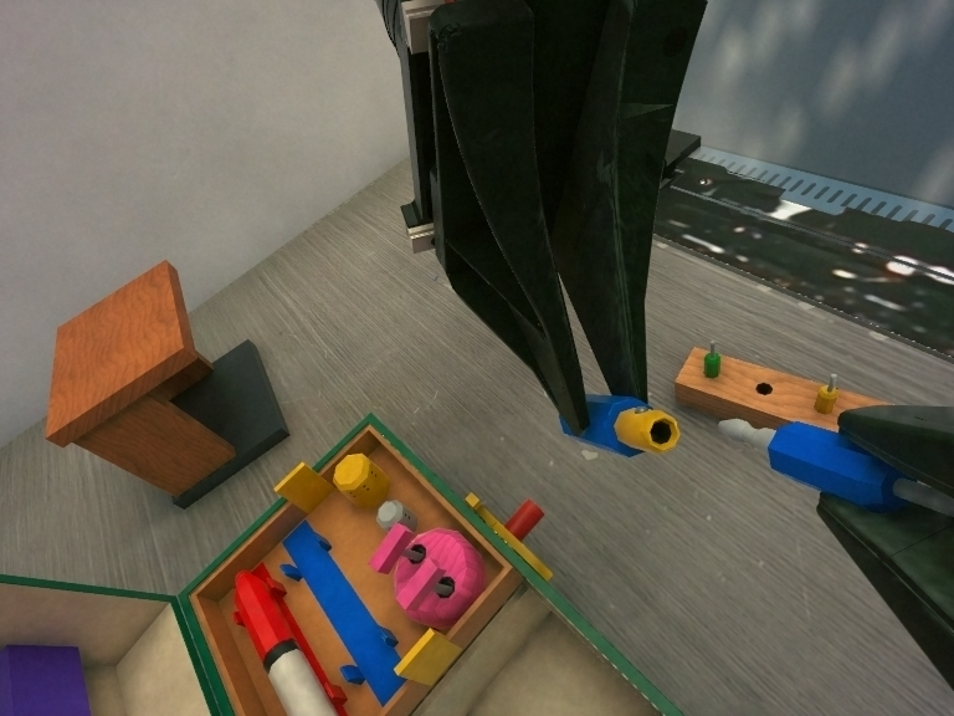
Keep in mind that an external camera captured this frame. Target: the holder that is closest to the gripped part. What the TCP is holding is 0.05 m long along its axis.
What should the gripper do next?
Tilt the gripped part's tail end 7.5° up in the image and 2.9° toward the camera, pivoting on its leading end. Shift the gripped part 0.44 cm down in the image and 0.83 cm away from the camera. Then slide it straight in.

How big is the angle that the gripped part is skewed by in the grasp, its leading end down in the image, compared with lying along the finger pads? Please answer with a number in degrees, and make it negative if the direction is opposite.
0.1
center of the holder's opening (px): [663, 433]
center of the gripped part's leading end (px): [721, 424]
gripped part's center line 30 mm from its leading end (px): [863, 474]
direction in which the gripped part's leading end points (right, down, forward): [-0.22, -0.11, 0.97]
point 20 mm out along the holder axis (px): [711, 443]
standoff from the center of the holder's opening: 3.32 cm
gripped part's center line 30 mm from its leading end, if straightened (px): [860, 446]
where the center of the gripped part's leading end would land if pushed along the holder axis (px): [637, 411]
